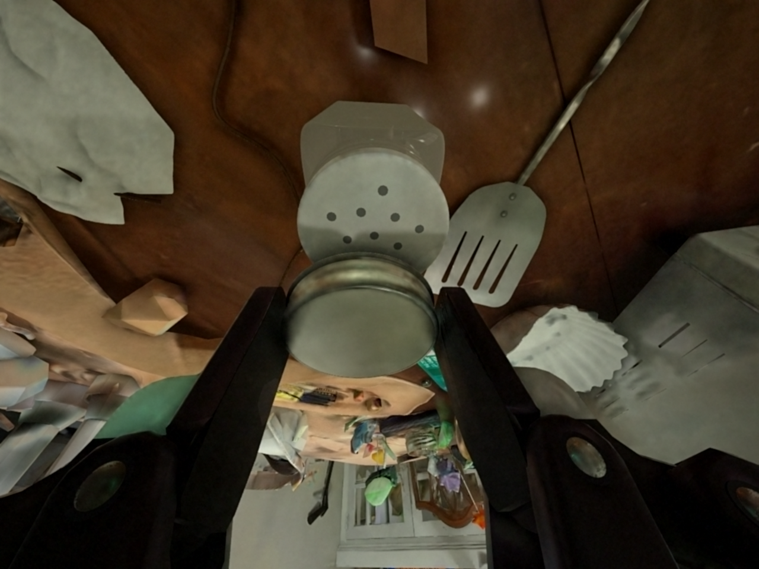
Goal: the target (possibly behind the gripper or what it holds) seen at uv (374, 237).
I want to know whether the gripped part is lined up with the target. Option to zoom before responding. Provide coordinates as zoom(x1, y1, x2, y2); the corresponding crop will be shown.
zoom(160, 100, 530, 470)
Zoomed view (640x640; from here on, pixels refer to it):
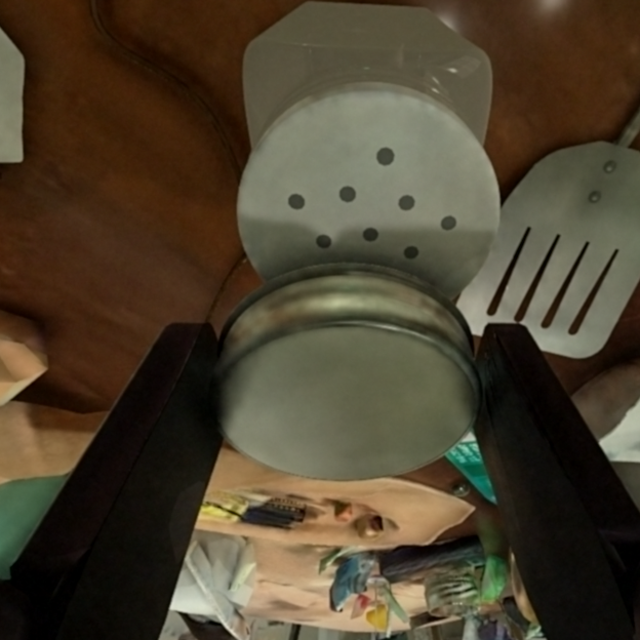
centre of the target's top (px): (370, 237)
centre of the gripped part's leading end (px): (349, 366)
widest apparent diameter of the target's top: 266 px
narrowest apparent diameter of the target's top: 237 px
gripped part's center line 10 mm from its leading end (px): (348, 413)
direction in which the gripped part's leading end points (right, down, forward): [-0.05, -0.66, 0.75]
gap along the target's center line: 5.4 mm
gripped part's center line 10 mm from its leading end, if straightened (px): (348, 414)

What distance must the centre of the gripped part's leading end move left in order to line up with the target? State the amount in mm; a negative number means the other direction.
-3.6

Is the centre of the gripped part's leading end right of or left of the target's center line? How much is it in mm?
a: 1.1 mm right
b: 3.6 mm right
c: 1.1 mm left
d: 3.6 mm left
d

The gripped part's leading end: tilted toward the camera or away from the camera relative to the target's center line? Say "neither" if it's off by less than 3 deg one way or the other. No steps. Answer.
neither

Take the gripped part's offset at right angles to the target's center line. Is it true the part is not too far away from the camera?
No
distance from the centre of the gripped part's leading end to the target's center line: 23.4 mm
